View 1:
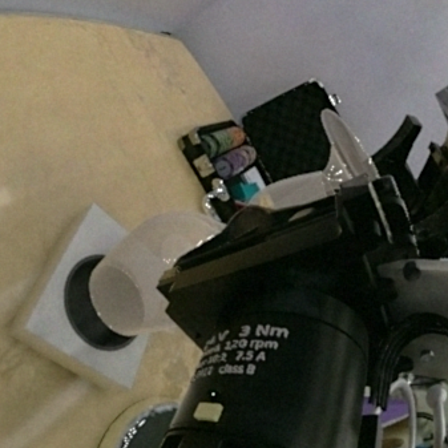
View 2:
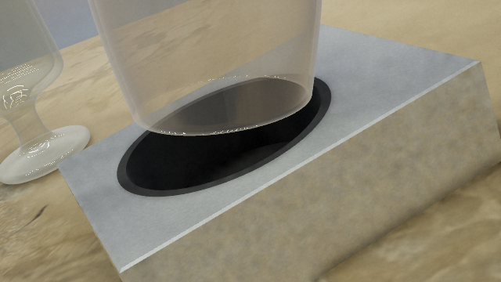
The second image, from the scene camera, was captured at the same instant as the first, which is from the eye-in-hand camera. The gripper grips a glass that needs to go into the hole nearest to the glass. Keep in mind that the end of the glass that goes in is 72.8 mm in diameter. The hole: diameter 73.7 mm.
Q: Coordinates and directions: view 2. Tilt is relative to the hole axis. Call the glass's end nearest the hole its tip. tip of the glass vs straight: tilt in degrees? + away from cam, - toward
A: -2°

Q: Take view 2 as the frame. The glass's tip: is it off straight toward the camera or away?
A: Toward, by 2°.

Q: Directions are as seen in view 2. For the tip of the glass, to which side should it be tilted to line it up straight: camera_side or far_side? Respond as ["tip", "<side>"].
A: ["tip", "far_side"]

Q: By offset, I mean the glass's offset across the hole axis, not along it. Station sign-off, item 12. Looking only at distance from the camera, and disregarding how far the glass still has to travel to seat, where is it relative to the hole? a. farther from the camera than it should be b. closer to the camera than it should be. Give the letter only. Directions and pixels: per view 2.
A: b

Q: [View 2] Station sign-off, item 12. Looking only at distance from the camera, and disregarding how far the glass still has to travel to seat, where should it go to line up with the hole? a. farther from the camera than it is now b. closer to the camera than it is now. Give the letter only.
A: a

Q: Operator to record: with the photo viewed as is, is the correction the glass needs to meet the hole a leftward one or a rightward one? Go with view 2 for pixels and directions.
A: Leftward

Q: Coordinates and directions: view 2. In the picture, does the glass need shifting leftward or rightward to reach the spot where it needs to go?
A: It needs shifting leftward.

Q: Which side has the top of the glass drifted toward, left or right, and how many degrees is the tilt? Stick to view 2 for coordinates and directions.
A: Right, 15°
